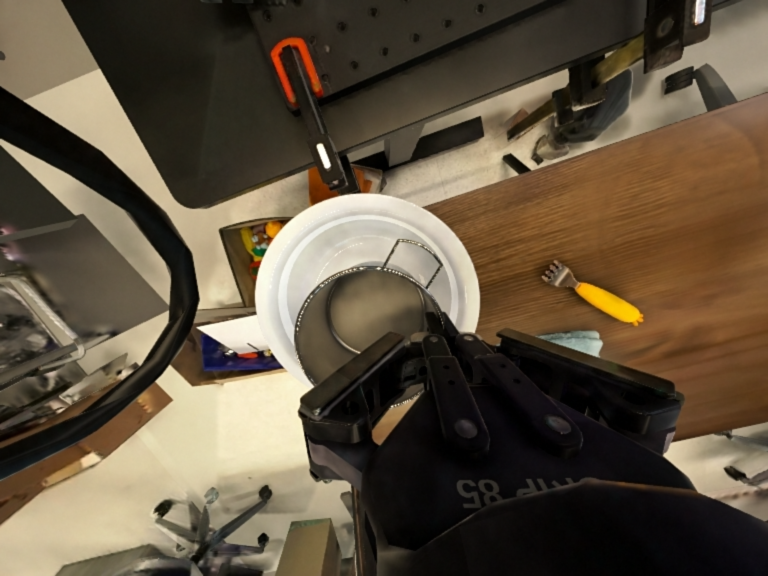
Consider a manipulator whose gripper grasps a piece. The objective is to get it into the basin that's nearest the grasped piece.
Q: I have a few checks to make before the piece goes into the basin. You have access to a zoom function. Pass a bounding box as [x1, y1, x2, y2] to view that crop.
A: [220, 0, 690, 470]
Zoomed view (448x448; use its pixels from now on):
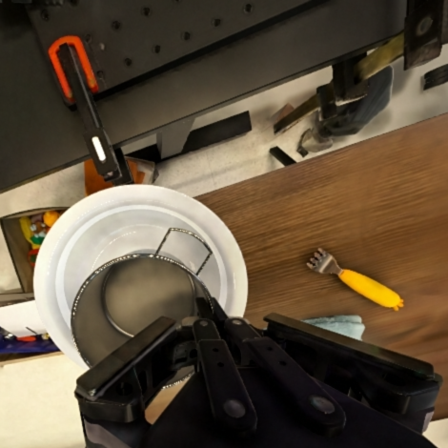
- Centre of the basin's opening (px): x=140, y=295
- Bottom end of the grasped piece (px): x=148, y=297
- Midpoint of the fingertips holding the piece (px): x=204, y=308
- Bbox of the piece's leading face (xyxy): [100, 248, 196, 341]
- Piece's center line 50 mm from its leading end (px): x=144, y=317
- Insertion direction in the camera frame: [0.00, -0.30, 0.95]
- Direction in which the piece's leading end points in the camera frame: [0.02, -0.20, 0.98]
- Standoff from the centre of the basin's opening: 10.8 mm
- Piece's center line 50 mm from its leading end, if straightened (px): x=146, y=324
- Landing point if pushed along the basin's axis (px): x=149, y=292

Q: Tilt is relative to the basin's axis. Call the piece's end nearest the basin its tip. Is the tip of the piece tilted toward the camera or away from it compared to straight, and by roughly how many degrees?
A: Away from the camera, 5.8°

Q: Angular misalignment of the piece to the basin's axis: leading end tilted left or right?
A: Right

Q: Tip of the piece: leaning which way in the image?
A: Right

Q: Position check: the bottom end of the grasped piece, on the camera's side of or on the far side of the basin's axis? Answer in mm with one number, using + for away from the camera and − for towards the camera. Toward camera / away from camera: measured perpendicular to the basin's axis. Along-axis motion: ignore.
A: -4.6

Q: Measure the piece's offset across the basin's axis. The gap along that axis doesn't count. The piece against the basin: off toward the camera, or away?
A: toward the camera
